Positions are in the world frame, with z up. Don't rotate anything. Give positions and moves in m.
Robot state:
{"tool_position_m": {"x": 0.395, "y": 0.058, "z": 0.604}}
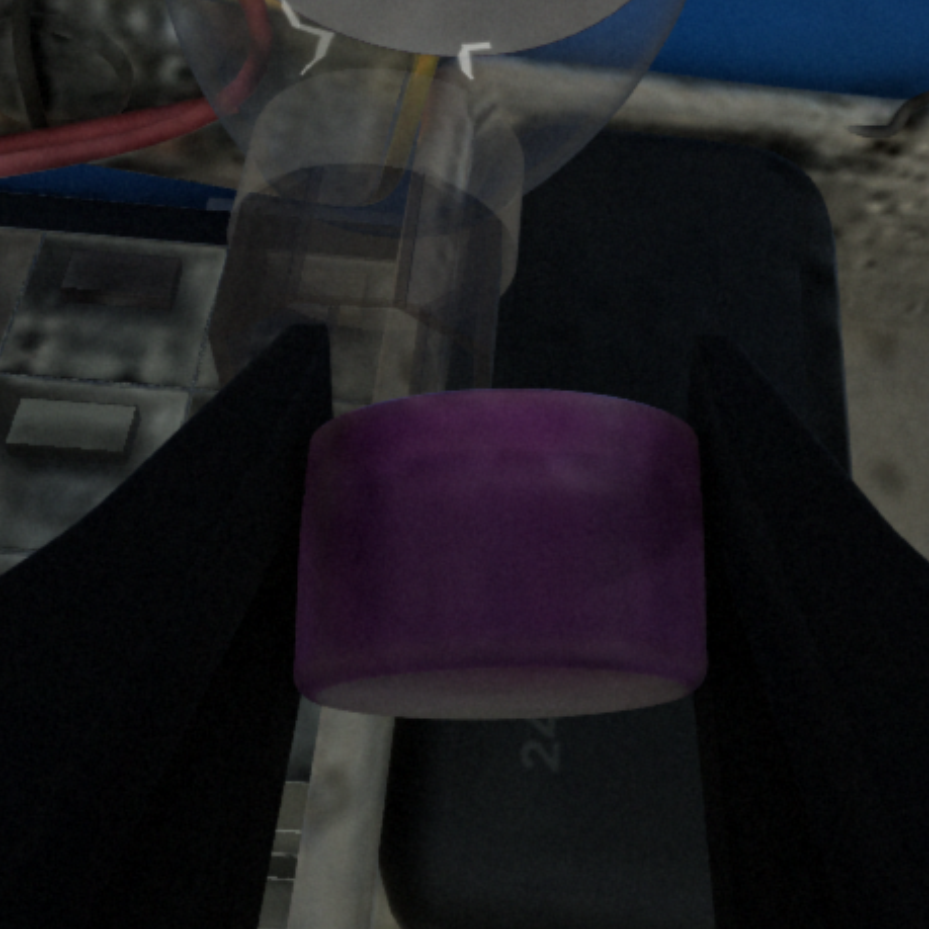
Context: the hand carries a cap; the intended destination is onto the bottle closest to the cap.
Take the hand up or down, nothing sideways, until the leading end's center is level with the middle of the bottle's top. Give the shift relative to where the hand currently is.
{"x": 0.000, "y": 0.000, "z": -0.008}
